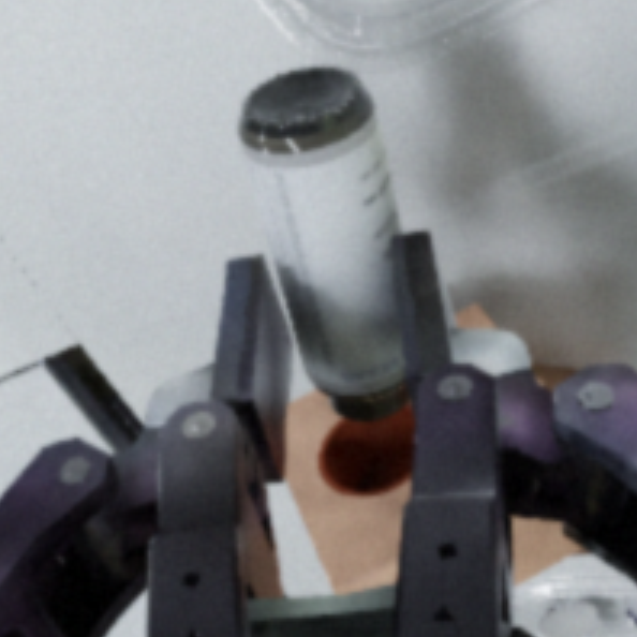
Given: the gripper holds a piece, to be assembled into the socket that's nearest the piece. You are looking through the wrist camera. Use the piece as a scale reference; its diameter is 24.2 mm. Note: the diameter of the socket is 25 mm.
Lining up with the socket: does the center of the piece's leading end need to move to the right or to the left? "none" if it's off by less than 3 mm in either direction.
Left
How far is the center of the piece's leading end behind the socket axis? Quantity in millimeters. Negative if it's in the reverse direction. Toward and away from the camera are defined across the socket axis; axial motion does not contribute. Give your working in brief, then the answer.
Leading end at (371, 389), socket at (375, 447)
Gap along the axis ≈ 25.2 mm
Pushed straight in, it lands at (406, 460)
Its miss has a component of 26.1 px toward the viewer
Scale that way ≈ 3.22 px/mm
Offset = 26.1 / 3.22 = 8.1 mm
Answer: -8.1
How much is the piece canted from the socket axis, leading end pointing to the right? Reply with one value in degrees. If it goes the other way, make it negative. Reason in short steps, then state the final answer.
Leading end at (371, 389)
50 mm back along its center line: (324, 192)
If it were straight, that would be at (281, 206)
The difference has a component of 44.9 px to the right
At about 5.63 px/mm, that's 44.9 / 5.63 = 8.0 mm
Its back end leans asin(8.0 / 50) = 9° that way, so its leading end points to the left
Answer: -9
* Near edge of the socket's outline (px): (393, 483)
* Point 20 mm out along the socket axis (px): (346, 391)
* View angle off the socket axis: 43°
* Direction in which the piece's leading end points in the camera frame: [0.23, 0.85, 0.48]
